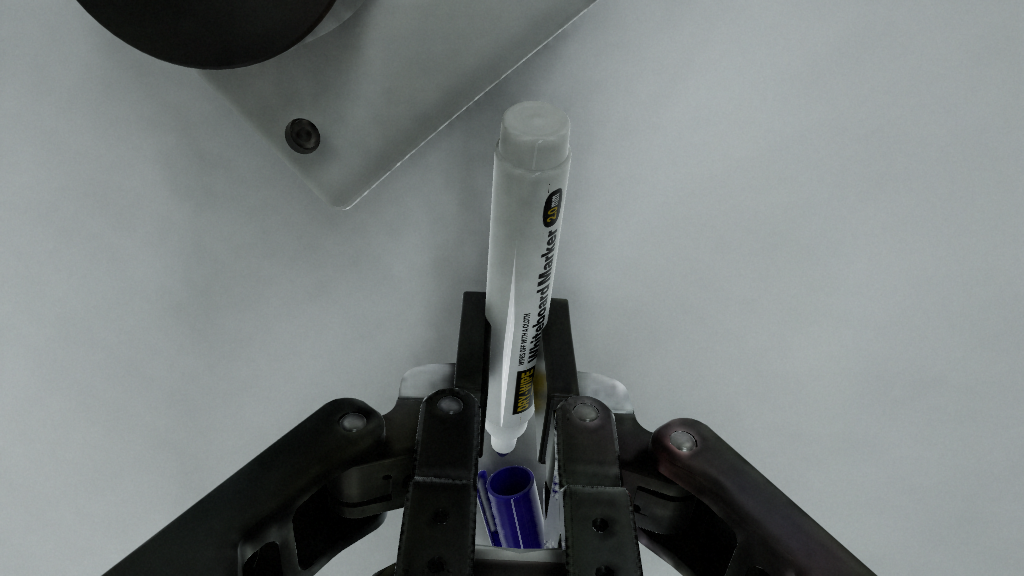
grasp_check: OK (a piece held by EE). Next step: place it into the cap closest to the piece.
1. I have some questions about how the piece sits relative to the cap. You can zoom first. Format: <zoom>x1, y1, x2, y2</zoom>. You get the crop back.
<zoom>430, 370, 600, 540</zoom>
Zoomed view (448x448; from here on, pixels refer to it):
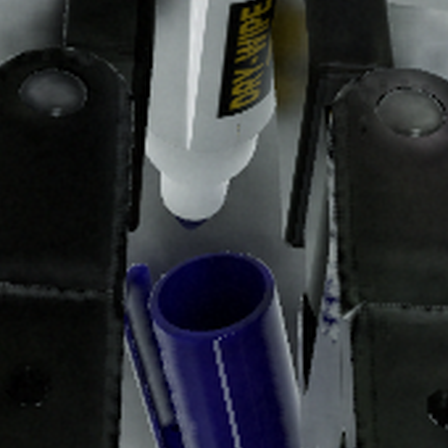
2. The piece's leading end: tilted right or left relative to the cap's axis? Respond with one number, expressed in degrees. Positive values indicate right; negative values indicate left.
-9
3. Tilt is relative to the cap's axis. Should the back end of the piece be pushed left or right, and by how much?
Left, 9°
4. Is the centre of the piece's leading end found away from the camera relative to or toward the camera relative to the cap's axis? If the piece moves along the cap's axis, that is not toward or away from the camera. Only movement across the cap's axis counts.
toward
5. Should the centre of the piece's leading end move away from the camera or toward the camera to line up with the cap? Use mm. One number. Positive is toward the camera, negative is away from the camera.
-3
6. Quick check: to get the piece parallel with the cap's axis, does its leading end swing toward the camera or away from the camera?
toward
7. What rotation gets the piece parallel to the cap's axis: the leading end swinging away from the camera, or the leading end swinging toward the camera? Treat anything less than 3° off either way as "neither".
toward
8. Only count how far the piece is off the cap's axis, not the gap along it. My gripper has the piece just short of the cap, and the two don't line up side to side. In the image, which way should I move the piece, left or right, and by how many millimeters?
Right, 1 mm
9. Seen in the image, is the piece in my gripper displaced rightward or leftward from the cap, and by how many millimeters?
Leftward, 1 mm
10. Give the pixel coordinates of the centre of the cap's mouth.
(211, 292)
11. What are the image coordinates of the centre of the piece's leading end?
(190, 225)
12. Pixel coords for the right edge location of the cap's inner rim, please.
(265, 279)
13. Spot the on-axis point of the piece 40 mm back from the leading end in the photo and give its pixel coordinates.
(210, 25)
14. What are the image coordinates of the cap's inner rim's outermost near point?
(220, 329)
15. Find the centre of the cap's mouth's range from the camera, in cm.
24.1 cm
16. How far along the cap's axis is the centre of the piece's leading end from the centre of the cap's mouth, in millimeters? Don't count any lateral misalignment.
13 mm
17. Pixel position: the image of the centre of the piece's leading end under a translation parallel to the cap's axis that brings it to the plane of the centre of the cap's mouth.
(210, 310)
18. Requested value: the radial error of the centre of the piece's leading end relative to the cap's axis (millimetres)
3 mm
